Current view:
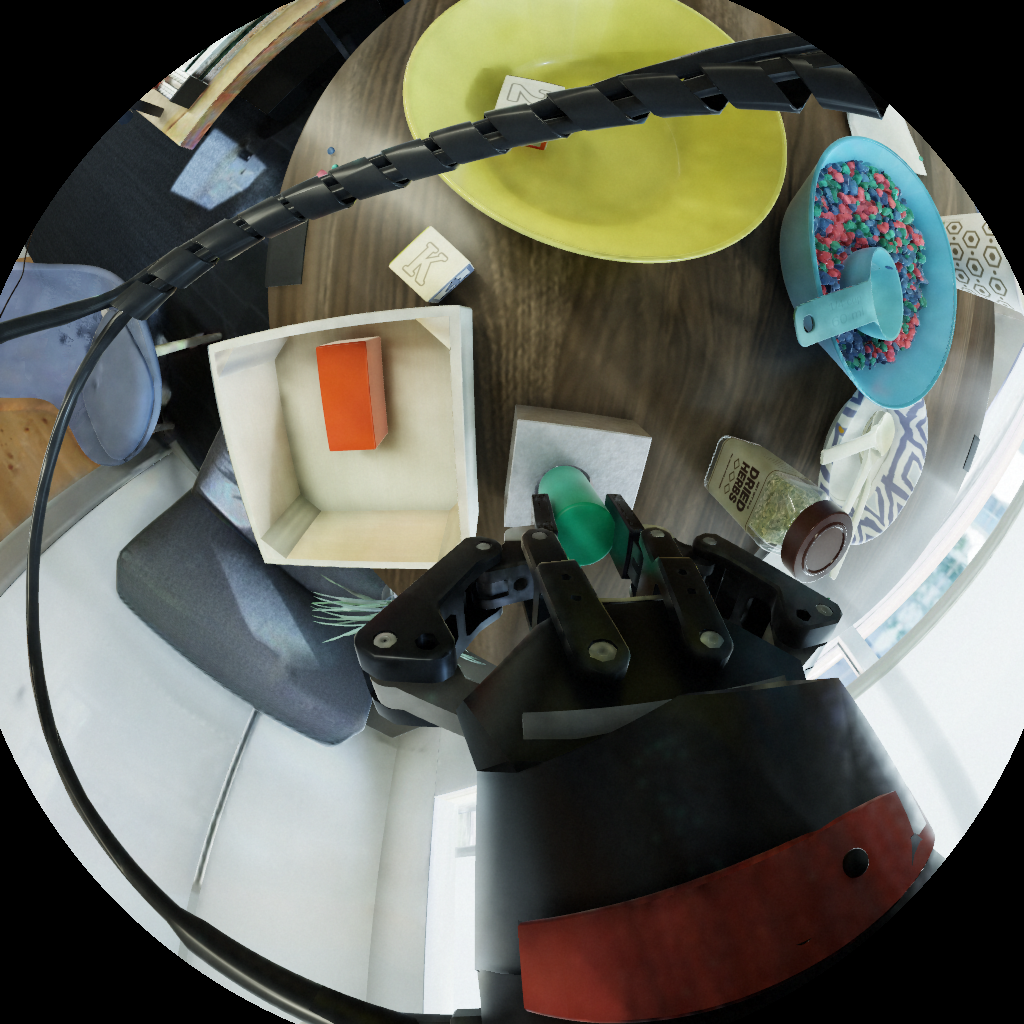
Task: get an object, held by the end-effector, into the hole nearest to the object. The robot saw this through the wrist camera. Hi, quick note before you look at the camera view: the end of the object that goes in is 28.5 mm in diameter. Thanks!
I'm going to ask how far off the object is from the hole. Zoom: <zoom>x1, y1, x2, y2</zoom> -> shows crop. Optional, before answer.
<zoom>460, 450, 630, 620</zoom>
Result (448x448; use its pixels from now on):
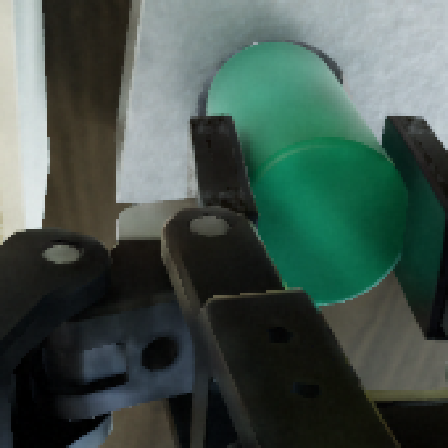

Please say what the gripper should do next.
Tilt the object's tail end 9° farther from the camera, pivoting on its leading end. Shift the object 2.9 mm farther from the camera. Then push it straight in.

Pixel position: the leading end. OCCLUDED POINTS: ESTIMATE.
[273, 106]

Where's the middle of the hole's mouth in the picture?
[275, 113]

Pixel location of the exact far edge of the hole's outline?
[295, 178]

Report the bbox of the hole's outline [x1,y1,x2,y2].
[196, 39, 352, 181]

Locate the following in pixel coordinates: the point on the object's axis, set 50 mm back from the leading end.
[309, 200]

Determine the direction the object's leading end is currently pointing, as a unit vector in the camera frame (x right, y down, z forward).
[0.01, -0.36, 0.93]

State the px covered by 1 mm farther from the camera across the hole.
4.1

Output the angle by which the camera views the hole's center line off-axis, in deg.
28°

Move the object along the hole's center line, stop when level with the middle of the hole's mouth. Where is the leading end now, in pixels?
[272, 101]

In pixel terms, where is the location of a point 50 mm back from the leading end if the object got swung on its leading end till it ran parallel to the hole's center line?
[315, 239]
